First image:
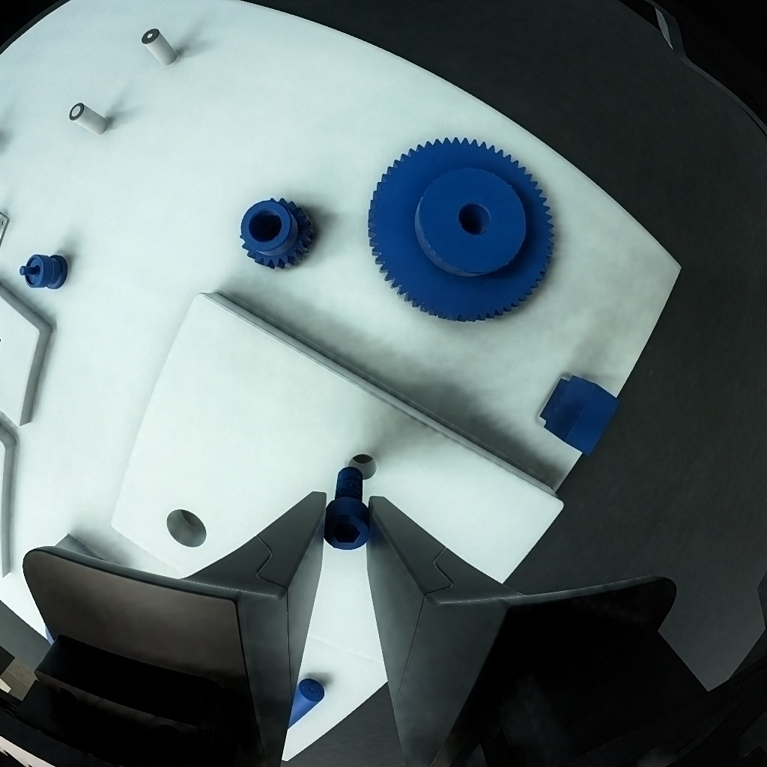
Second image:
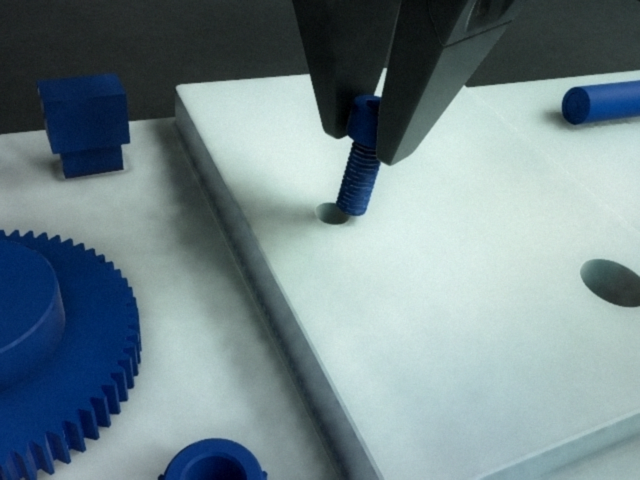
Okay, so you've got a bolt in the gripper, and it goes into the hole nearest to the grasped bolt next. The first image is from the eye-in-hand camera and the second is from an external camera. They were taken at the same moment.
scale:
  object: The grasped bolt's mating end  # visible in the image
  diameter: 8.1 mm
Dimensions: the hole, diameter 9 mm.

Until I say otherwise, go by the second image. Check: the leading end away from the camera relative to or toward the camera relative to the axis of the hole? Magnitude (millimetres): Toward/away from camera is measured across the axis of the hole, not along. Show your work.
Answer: The second image: leading end at (350, 207), hole at (332, 213)
The first image: leading end at (350, 476), hole at (362, 467)
Let g be the gap along the axis, d the offset away from the second image's camera, and s the offset to the right in the second image
s ≈ 4.4 mm
In the second image it looks 2.2 mm out along the axis: 0.79 g + 0.62 d - 0.01 s = 2.2
In the first image it looks 3.0 mm out along the axis: 0.4 g + 0.81 d + 0.44 s = 3.0
Solving: g = 3.0 mm, d = -0.1 mm
Final answer: toward, 0.1 mm

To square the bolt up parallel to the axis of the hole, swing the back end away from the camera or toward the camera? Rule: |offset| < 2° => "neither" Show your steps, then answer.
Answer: If it were straight, the bolt would be seen about 53° from end-on
It's seen about 60° from end-on
Its back end leans 60 - 53 = 7° away from the camera, so its leading end points toward the camera
Final answer: toward

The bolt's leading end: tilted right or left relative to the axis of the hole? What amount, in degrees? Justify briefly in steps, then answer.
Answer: Leading end at (350, 207)
20 mm back along its center line: (370, 138)
If it were straight, that would be at (364, 141)
The difference has a component of 5.6 px right
At about 4.22 px/mm, that's 5.6 / 4.22 = 1.3 mm
Its back end leans asin(1.3 / 20) = 4° that way, so its leading end points left
Final answer: left, 4°

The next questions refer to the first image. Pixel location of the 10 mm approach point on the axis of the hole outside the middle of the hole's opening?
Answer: (362, 480)

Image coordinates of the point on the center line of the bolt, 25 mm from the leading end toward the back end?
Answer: (346, 525)

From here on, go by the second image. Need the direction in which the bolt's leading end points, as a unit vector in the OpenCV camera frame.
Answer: [-0.21, 0.80, 0.56]

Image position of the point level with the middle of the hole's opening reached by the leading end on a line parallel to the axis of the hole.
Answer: (348, 216)

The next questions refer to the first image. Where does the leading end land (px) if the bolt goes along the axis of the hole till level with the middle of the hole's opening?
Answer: (350, 472)
